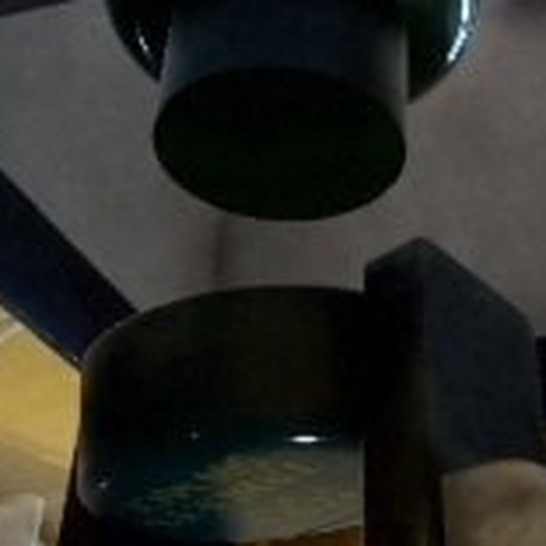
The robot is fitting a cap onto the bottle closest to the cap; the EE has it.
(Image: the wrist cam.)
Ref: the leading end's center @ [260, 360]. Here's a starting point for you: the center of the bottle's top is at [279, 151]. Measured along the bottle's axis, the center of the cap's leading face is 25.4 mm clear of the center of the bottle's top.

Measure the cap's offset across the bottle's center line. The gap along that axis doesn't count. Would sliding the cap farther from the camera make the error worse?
Yes

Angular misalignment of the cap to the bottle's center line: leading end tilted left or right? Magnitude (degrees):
Left, 9 deg

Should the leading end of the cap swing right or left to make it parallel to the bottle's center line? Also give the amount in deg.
Right, 9 deg

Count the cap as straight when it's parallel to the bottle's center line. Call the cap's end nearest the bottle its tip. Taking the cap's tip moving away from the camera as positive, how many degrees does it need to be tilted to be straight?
4°
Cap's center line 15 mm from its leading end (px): [270, 492]
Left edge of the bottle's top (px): [150, 140]
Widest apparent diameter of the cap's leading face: 355 px
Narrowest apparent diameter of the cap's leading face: 137 px
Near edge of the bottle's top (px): [286, 65]
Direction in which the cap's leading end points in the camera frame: [-0.11, -0.86, 0.49]
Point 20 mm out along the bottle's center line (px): [267, 294]
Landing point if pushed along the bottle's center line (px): [275, 176]
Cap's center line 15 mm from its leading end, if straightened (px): [249, 489]
